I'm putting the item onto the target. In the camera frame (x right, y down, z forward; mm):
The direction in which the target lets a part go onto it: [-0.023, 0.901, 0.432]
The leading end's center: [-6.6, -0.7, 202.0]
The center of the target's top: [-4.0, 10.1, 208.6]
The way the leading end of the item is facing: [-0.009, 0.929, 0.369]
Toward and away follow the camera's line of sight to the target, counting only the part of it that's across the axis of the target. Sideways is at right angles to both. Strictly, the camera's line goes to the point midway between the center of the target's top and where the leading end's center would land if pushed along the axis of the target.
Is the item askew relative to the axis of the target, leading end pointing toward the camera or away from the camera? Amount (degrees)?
4 degrees toward
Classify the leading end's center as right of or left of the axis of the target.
Left
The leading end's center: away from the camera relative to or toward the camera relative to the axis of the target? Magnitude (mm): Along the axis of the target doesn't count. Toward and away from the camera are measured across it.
1.2 mm toward
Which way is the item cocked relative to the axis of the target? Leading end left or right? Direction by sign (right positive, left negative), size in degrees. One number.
1
